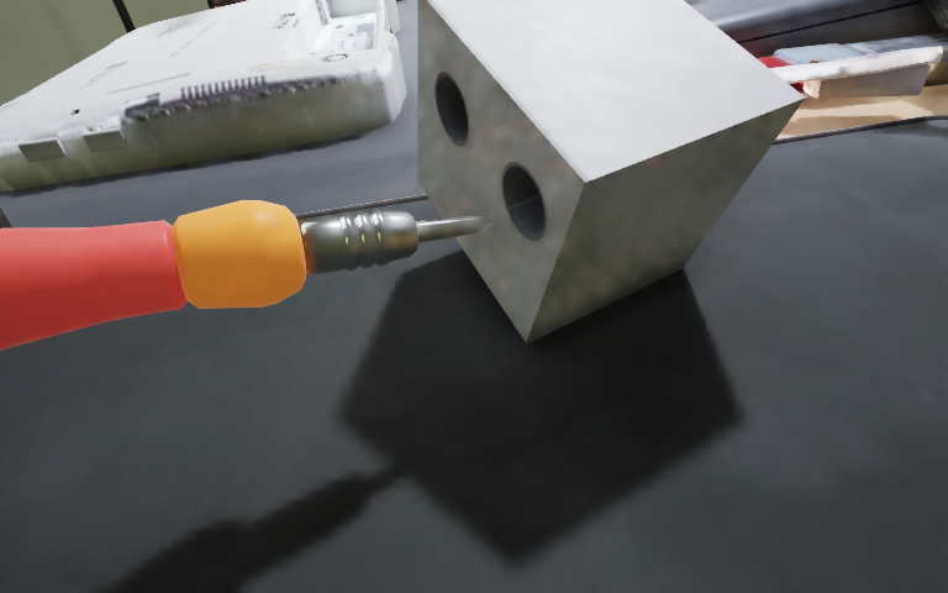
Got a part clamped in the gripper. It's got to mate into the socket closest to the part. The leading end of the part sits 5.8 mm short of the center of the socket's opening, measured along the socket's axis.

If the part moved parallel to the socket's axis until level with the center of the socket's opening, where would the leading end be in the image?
(518, 212)

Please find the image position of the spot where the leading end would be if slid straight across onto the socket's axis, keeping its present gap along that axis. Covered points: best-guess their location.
(496, 212)

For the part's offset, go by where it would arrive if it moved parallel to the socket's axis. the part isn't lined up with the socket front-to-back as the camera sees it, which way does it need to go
forward, toward the camera

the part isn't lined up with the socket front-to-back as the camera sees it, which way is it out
back, away from the camera

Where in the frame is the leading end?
(492, 222)

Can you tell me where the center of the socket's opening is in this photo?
(523, 202)

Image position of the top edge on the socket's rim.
(510, 166)

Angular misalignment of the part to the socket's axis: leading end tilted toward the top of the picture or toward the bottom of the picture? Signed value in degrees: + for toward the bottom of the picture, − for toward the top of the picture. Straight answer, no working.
12

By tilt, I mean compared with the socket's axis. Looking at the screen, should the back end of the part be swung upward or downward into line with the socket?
downward

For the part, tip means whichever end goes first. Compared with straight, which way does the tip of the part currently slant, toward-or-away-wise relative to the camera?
Away from the camera

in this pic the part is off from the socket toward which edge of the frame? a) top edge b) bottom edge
b

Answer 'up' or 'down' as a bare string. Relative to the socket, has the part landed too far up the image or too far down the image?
down

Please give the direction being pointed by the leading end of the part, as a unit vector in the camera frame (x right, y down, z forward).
[0.90, -0.17, 0.39]

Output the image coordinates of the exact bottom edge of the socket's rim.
(535, 237)

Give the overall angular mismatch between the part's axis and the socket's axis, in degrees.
12°
